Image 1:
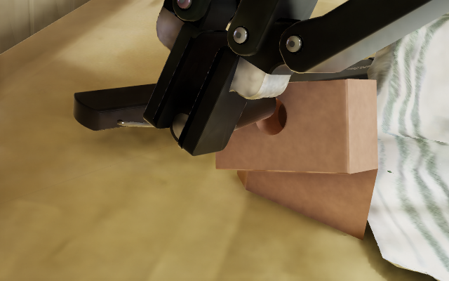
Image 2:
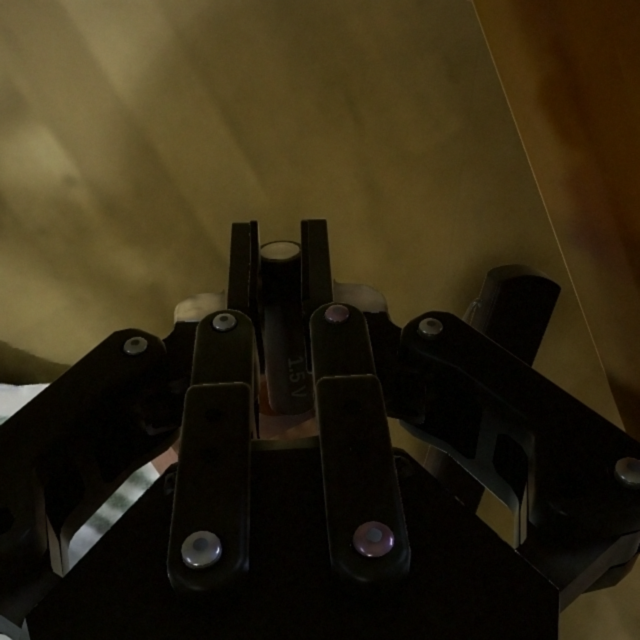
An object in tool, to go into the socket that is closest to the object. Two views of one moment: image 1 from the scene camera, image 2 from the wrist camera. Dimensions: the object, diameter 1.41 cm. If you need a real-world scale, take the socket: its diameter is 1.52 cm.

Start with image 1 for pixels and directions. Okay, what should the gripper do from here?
Tilt the object's rear end 10 degrees toward the top of the picture, pivoting on its leading end. Move the object 6.4 mm toward the bottom of the picture and 2.5 mm toward the viewer. Then slide it straight in.
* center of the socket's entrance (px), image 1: (270, 116)
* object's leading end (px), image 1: (263, 100)
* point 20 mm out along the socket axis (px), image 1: (241, 117)
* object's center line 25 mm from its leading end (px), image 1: (227, 112)
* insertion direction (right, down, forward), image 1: [0.61, -0.05, 0.79]
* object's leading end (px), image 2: (293, 405)
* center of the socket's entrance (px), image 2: (274, 397)
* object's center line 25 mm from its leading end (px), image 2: (287, 333)
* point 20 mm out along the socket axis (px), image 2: (275, 347)
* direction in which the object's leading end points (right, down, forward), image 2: [0.05, 0.86, 0.51]
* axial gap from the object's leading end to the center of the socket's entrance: 0.8 mm
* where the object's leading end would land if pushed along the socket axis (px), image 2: (293, 407)
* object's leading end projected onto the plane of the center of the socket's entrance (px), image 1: (265, 100)
